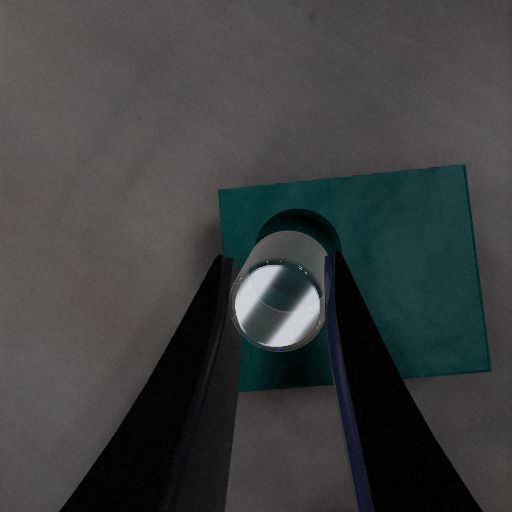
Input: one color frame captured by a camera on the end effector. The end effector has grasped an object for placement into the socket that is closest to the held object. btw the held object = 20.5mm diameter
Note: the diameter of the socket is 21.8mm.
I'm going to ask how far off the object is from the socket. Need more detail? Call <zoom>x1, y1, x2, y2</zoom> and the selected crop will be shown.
<zoom>160, 150, 370, 360</zoom>
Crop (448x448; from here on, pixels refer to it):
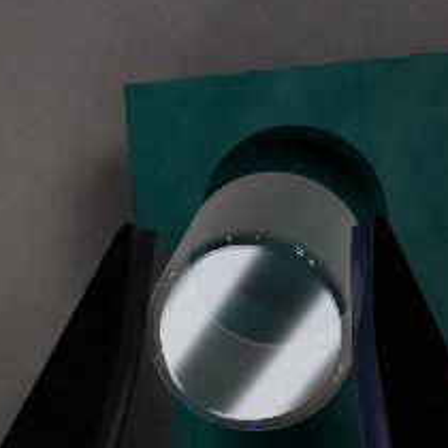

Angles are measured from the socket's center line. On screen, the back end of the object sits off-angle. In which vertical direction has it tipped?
Down

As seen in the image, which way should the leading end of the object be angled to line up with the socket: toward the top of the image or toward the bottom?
bottom

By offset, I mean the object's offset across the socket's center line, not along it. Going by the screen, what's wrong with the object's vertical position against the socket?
It's low

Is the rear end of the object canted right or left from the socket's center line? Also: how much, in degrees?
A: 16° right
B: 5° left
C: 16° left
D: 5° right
B

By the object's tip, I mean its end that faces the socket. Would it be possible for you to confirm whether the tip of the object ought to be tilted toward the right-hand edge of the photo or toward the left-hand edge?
It ought to be tilted toward the left-hand edge.
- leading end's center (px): (274, 262)
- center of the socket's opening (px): (293, 216)
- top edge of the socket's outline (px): (293, 124)
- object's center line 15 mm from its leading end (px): (260, 302)
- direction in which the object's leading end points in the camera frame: [0.15, -0.23, 0.96]

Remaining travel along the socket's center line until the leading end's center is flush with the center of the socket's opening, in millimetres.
Hard to tell when looking along the axis: roughly 4 to 19 mm. A side view would help.
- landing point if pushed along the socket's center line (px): (274, 264)
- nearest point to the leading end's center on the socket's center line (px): (294, 211)
